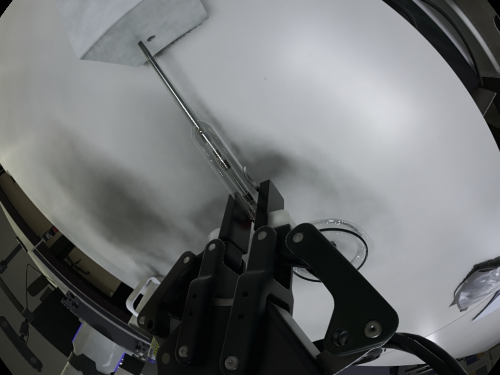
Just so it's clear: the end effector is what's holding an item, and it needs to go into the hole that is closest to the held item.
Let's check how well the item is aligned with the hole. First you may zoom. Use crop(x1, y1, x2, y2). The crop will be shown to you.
crop(90, 20, 190, 120)
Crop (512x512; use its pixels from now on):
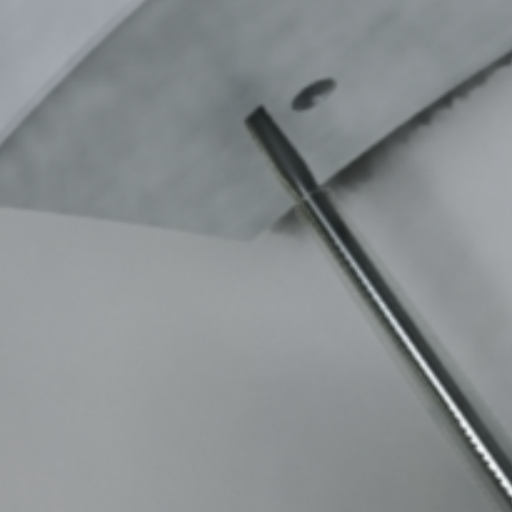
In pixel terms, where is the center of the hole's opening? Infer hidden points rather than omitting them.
(313,94)
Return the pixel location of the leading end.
(252,113)
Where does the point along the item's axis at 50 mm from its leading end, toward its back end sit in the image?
(489,454)
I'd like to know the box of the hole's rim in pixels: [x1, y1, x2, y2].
[291, 78, 336, 111]
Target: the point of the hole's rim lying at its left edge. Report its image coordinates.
(291,108)
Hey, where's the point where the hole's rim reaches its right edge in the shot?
(336,81)
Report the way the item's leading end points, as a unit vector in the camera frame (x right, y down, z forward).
[-0.51, -0.74, -0.43]
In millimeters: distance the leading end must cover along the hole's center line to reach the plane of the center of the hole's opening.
1 mm
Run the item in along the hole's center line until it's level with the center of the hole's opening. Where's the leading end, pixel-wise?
(250,109)
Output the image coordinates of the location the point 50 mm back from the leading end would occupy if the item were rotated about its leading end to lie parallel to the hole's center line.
(469,465)
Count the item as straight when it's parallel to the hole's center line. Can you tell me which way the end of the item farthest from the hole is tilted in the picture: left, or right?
Right
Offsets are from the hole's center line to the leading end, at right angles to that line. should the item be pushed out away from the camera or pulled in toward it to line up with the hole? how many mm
pushed out away from the camera, 6 mm
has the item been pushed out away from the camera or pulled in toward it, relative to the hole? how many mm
pulled in toward the camera, 6 mm
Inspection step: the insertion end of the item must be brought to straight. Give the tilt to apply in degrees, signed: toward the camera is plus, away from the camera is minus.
-4°
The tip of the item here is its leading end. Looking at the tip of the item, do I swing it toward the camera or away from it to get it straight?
Away
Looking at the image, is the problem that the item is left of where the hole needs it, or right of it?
It's left of it.
